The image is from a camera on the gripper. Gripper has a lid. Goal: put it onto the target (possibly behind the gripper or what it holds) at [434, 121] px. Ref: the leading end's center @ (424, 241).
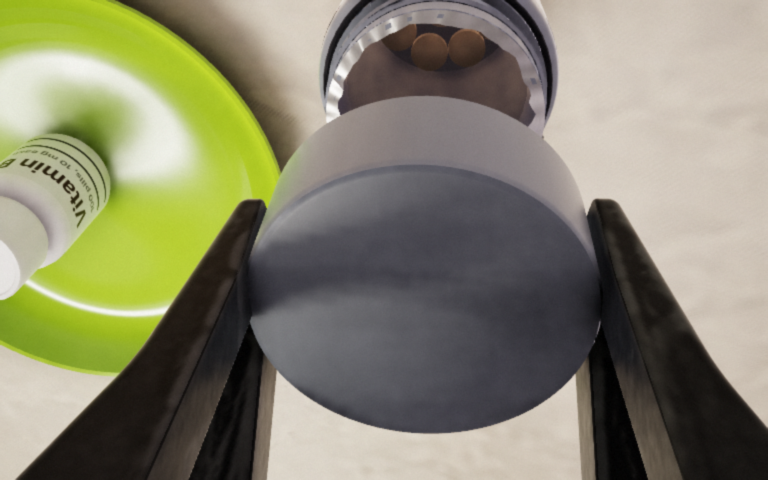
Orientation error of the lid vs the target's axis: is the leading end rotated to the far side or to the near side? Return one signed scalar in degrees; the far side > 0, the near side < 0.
-5
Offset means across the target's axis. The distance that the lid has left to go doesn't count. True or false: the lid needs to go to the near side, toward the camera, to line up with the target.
True
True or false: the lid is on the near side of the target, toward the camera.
False
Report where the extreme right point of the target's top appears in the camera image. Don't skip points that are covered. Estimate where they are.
(545, 128)
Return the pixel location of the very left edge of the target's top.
(324, 114)
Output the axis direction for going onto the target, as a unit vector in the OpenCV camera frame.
[0.09, -0.51, 0.86]
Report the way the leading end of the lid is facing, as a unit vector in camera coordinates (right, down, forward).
[0.08, -0.58, 0.81]
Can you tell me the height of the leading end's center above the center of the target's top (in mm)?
30.4 mm
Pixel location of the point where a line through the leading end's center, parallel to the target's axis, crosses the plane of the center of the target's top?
(431, 159)
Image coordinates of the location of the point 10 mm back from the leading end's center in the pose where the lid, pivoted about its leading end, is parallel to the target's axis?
(422, 276)
